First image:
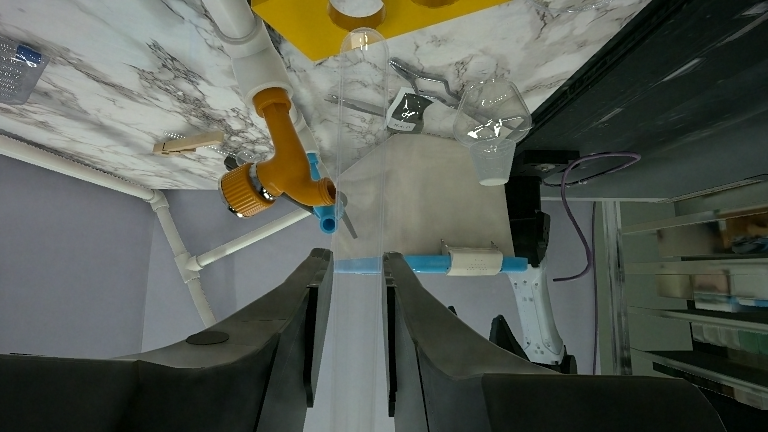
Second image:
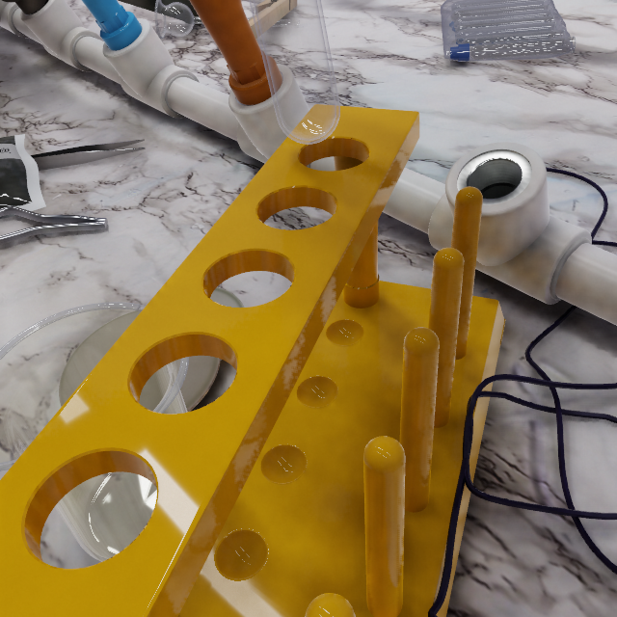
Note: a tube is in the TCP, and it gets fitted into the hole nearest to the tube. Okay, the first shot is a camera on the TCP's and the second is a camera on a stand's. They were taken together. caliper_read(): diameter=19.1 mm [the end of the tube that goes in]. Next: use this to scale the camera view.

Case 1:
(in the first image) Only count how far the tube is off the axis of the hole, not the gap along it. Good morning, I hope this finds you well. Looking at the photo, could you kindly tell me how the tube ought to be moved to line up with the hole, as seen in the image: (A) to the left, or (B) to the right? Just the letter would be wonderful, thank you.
A

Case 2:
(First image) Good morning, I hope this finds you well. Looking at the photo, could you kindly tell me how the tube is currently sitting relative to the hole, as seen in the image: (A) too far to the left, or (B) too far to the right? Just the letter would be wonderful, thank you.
B

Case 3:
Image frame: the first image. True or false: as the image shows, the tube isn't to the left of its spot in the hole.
True

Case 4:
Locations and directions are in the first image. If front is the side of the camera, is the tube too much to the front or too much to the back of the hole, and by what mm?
Too much to the back, 4.7 mm.

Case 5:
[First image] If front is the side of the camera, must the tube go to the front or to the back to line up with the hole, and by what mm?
To the front, 4.7 mm.

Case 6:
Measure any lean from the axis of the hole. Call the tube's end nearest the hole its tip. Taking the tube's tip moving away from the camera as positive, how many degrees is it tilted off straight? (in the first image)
-13.2°

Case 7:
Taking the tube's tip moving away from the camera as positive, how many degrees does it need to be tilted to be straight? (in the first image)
13.2°

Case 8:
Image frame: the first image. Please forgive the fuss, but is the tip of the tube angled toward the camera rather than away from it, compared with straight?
Yes
